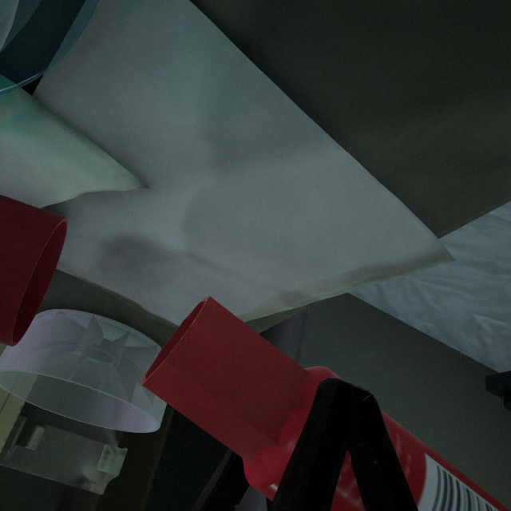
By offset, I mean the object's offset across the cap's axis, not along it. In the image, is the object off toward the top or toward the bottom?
Bottom
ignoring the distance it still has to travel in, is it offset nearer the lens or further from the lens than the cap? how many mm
nearer the lens, 6 mm
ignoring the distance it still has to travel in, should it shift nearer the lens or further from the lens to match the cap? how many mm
further from the lens, 6 mm
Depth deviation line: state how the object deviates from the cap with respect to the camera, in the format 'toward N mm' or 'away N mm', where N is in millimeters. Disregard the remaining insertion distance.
toward 6 mm
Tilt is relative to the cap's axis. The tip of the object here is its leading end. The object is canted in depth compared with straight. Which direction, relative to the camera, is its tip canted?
Away from the camera
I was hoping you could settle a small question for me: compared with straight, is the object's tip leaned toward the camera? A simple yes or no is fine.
No
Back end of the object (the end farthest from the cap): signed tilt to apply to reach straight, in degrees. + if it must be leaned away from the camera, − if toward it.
3°
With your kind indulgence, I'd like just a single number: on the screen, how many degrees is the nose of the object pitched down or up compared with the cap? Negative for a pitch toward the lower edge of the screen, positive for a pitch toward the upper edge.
+19°
